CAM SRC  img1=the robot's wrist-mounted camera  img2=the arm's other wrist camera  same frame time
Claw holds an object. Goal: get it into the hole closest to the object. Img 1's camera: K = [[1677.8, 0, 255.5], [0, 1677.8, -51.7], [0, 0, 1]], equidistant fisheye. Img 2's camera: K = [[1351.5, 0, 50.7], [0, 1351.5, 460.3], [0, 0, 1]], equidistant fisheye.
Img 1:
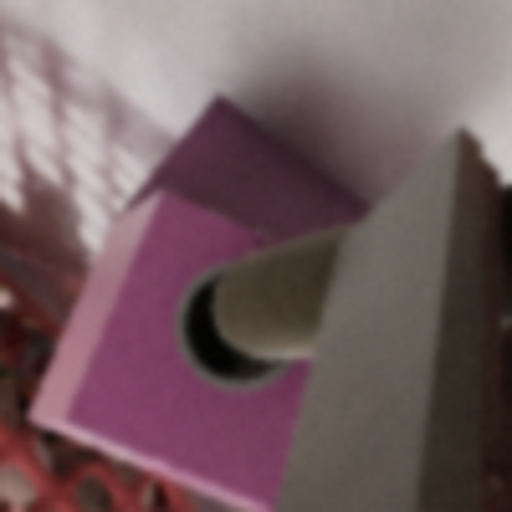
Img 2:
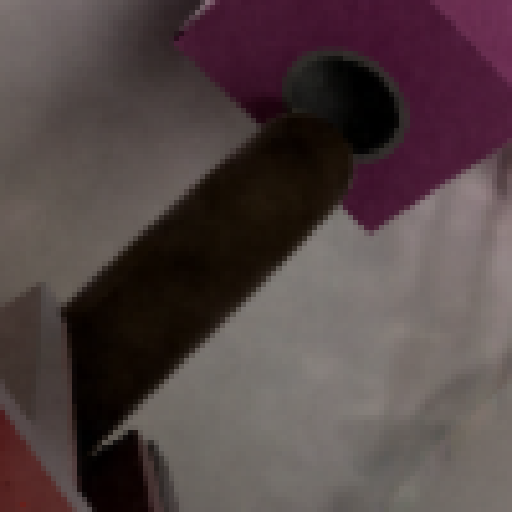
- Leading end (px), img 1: [257, 307]
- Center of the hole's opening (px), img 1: [239, 326]
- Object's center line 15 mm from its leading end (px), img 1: [300, 298]
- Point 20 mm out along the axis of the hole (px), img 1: [271, 320]
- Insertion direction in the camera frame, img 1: [-0.23, 0.26, 0.94]
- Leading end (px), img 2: [315, 151]
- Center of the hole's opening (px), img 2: [344, 106]
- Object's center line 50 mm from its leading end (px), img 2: [111, 345]
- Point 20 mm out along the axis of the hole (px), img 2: [298, 180]
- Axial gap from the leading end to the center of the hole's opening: 9.8 mm
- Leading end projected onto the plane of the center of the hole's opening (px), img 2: [337, 116]
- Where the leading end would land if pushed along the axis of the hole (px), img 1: [242, 310]
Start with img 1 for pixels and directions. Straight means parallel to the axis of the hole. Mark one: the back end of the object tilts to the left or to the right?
right
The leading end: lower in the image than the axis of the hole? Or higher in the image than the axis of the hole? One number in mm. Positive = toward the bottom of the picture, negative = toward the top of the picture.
-2.3
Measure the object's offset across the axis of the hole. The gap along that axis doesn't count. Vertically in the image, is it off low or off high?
High
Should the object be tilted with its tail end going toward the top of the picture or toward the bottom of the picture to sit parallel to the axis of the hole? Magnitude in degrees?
Down, 2.0°
